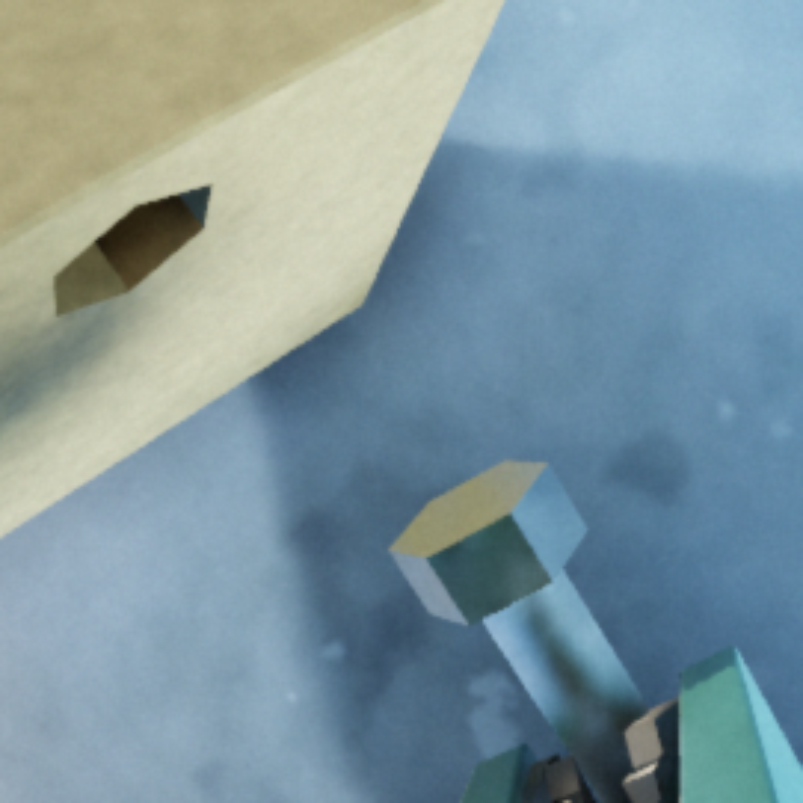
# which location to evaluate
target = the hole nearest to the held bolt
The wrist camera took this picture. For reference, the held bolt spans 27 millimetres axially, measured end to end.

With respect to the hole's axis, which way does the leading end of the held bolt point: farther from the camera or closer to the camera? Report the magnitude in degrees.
closer, 21 degrees
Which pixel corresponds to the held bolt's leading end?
(467, 507)
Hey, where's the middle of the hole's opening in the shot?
(132, 251)
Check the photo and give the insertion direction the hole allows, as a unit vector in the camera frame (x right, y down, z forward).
[-0.61, -0.77, 0.19]
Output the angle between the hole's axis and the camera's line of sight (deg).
71 degrees
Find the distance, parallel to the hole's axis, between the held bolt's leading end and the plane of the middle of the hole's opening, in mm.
25.7 mm
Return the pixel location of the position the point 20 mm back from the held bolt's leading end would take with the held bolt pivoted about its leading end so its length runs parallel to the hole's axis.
(670, 763)
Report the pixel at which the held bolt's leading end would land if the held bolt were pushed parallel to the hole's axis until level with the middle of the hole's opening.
(222, 184)
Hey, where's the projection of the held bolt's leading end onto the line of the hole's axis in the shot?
(372, 579)
